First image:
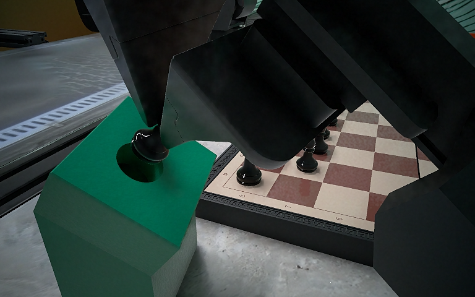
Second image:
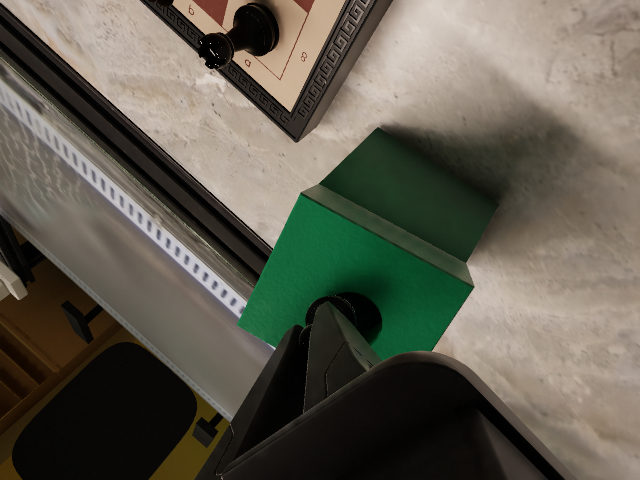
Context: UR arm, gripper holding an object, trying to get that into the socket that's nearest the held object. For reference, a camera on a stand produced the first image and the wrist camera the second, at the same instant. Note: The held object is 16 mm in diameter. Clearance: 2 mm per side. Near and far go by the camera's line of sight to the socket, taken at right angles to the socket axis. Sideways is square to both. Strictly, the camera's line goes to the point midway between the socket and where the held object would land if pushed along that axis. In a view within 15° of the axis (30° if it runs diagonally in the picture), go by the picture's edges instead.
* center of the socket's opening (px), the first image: (140,162)
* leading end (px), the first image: (146,150)
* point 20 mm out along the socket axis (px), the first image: (162,130)
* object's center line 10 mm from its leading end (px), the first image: (159,135)
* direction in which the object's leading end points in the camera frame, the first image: [-0.64, 0.63, 0.45]
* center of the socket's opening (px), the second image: (350,321)
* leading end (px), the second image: (333,318)
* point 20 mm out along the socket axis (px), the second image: (339,351)
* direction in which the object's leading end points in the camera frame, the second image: [0.28, -0.11, 0.95]
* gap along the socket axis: 1.9 mm
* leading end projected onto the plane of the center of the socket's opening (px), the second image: (335,315)
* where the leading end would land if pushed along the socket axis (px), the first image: (144,153)
